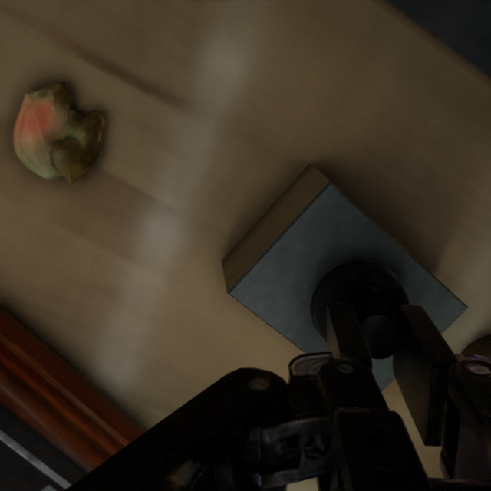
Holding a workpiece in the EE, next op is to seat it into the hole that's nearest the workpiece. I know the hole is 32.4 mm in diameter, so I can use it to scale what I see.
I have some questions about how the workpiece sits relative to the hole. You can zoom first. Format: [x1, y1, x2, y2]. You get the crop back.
[260, 200, 460, 400]
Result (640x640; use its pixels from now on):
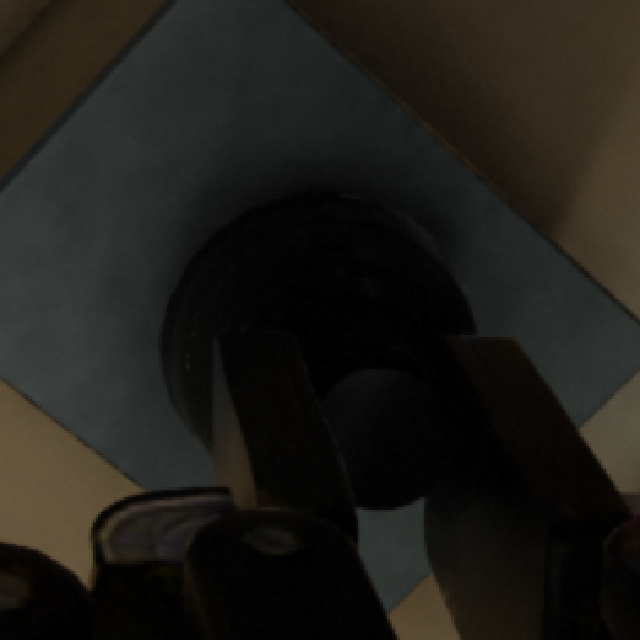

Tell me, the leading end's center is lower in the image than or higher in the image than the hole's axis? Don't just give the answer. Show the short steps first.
Leading end at (314, 343), hole at (312, 338)
Gap along the axis ≈ 4.0 mm
Pushed straight in, it lands at (304, 326)
Its miss has a component of 11.7 px up in the image
Scale that way ≈ 8.73 px/mm
Offset = 11.7 / 8.73 = 1.3 mm
Final answer: higher

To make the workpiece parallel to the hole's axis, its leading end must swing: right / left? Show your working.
Leading end at (314, 343)
30 mm back along its center line: (370, 424)
If it were straight, that would be at (412, 489)
The difference has a component of 43.4 px left
At about 11.17 px/mm, that's 43.4 / 11.17 = 3.9 mm
Its back end leans asin(3.9 / 30) = 7° that way, so its leading end points right
Final answer: left

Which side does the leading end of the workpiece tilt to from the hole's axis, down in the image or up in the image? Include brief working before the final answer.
Leading end at (314, 343)
30 mm back along its center line: (370, 424)
If it were straight, that would be at (412, 489)
The difference has a component of 62.3 px up in the image
At about 10.28 px/mm, that's 62.3 / 10.28 = 6.1 mm
Its back end leans asin(6.1 / 30) = 12° that way, so its leading end points down in the image
Final answer: down

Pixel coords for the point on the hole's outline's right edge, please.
(462, 331)

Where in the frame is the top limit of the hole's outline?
(322, 192)

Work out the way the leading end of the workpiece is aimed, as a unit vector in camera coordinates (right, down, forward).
[0.03, -0.13, 0.99]

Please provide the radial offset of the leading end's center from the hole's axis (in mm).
1.7 mm
